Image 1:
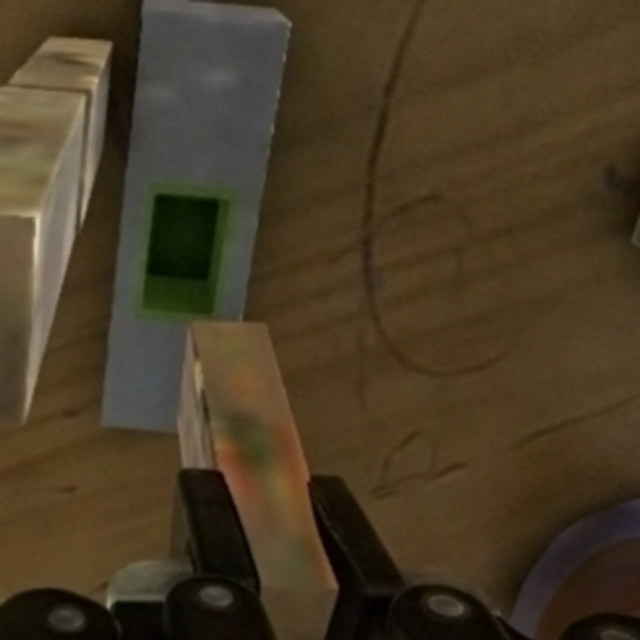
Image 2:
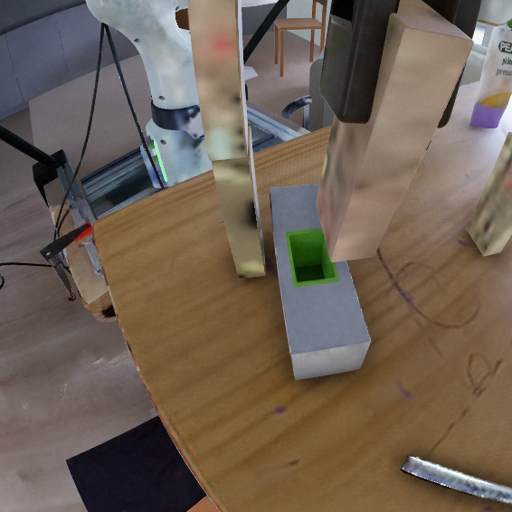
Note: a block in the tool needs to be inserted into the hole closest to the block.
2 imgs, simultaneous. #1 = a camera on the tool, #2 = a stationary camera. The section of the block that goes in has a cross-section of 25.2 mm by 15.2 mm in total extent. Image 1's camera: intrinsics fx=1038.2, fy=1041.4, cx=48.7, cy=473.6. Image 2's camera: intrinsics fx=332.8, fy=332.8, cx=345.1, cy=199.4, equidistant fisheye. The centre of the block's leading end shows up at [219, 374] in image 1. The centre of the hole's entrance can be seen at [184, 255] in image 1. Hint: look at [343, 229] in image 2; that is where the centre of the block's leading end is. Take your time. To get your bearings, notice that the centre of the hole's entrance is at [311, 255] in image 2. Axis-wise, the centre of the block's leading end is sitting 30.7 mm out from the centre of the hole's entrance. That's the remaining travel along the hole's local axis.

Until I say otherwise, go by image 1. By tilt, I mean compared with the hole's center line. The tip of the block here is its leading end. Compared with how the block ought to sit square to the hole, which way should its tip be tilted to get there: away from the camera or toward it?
Away from the camera
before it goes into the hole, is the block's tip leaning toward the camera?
yes
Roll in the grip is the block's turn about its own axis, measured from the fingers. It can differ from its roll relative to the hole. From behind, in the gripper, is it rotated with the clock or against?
against
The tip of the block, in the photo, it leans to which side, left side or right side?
left
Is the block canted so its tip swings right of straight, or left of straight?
Left
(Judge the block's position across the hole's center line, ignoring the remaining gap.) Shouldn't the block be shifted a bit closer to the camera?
Yes
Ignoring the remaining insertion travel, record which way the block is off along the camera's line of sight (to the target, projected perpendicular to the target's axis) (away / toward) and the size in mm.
Away, 16.0 mm
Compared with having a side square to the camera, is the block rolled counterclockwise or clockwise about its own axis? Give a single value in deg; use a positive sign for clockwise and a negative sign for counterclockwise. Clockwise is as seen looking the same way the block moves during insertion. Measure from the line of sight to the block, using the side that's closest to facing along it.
15
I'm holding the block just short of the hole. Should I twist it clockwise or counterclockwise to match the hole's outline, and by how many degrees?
Clockwise, 2 degrees.
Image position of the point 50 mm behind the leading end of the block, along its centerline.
[249, 538]
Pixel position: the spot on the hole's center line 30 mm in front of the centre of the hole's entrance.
[187, 301]
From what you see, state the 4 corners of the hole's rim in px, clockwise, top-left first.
[154, 192], [230, 199], [212, 315], [141, 308]
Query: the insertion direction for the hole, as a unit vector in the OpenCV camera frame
[0.09, -0.48, 0.87]
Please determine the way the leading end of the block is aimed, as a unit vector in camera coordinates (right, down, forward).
[0.03, -0.61, 0.79]
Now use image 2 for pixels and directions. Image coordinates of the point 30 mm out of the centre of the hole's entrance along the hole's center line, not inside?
[312, 204]
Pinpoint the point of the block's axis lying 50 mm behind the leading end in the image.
[382, 108]
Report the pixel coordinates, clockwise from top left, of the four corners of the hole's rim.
[288, 235], [323, 231], [335, 277], [296, 282]
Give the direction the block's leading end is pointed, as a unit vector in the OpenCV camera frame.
[-0.19, 0.64, 0.74]
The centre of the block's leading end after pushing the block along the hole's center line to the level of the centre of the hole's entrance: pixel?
[336, 279]
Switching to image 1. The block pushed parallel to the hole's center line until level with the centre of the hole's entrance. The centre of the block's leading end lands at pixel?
[212, 321]
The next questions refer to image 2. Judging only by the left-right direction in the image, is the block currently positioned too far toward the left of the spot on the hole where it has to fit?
No
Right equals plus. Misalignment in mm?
11.7 mm
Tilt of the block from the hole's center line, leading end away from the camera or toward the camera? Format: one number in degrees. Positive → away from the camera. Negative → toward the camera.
7
